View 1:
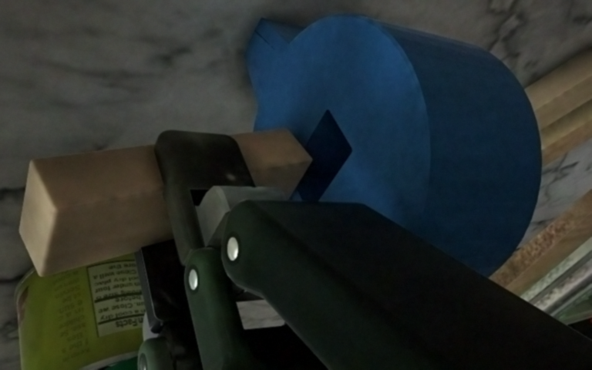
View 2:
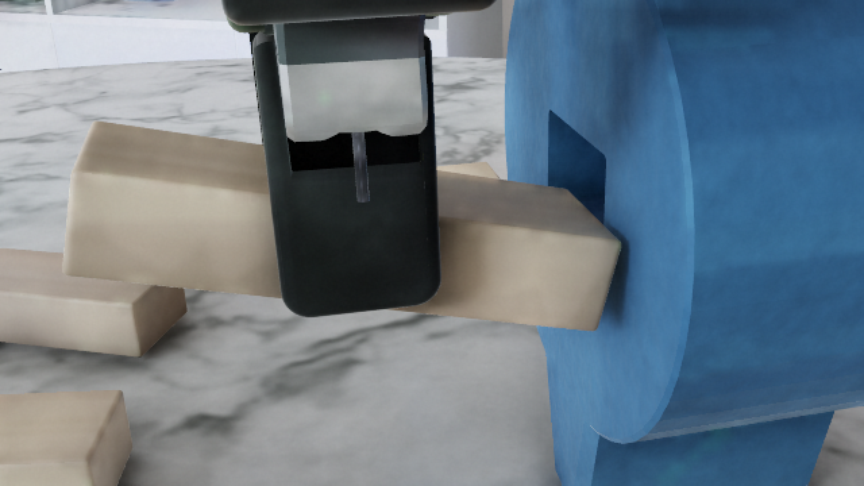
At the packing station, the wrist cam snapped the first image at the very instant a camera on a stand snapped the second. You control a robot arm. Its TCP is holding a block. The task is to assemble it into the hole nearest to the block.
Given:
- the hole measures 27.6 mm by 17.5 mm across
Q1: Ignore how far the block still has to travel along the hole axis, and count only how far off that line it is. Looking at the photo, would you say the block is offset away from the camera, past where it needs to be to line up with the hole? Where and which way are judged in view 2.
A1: No

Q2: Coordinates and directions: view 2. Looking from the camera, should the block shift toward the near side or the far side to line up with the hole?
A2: Far side

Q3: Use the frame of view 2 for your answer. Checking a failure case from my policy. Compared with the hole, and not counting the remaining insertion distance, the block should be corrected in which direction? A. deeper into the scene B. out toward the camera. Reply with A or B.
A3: A

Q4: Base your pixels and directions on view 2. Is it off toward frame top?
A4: No

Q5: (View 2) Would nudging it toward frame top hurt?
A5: No

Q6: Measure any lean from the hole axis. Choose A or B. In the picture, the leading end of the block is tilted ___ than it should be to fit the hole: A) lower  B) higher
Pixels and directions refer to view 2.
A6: A

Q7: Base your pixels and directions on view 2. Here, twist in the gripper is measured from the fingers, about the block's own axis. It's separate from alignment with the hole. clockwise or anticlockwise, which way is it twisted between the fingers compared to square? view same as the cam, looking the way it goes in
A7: anticlockwise

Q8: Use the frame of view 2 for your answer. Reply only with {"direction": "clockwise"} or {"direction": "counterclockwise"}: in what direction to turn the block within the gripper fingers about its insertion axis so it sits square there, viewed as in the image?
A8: {"direction": "clockwise"}

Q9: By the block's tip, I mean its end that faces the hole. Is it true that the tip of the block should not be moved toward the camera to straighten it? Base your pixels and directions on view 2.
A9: No

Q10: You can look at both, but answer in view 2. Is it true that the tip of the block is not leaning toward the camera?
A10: Yes
